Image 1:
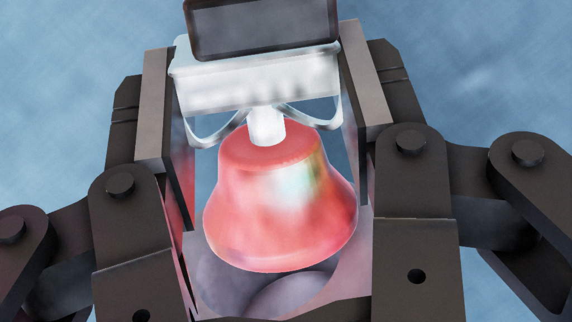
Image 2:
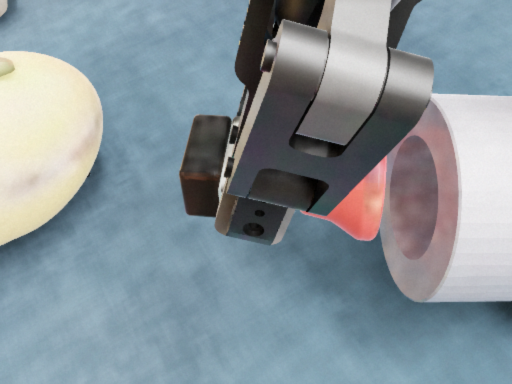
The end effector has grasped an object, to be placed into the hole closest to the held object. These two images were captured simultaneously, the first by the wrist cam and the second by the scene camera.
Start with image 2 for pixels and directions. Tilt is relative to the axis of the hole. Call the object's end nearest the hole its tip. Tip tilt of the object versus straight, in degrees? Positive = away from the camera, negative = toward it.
-12°
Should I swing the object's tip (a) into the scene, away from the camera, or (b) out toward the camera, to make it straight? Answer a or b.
a
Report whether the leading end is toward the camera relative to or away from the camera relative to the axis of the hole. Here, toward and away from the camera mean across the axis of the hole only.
Away
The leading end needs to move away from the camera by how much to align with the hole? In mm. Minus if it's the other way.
-5.1
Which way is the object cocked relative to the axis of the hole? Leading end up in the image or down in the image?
Down
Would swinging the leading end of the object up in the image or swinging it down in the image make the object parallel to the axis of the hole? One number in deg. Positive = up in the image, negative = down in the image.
3
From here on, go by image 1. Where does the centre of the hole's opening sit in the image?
(267, 257)
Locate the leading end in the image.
(282, 225)
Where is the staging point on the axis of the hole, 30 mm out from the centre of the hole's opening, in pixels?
(228, 176)
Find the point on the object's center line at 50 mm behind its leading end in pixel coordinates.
(252, 43)
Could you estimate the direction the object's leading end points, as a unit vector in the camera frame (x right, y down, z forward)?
[0.13, 0.84, 0.52]
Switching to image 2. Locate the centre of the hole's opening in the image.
(411, 197)
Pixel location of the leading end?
(378, 181)
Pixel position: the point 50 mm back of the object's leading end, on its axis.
(230, 172)
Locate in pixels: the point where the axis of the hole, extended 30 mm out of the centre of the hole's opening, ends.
(321, 196)
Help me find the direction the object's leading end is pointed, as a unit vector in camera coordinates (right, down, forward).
[0.99, 0.06, -0.09]
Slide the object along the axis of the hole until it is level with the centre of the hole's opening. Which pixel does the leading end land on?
(405, 182)
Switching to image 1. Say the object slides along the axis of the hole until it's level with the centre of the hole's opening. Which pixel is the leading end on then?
(292, 249)
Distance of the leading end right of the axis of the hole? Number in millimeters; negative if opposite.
7.1
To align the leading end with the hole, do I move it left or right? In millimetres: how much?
Left, 7.1 mm
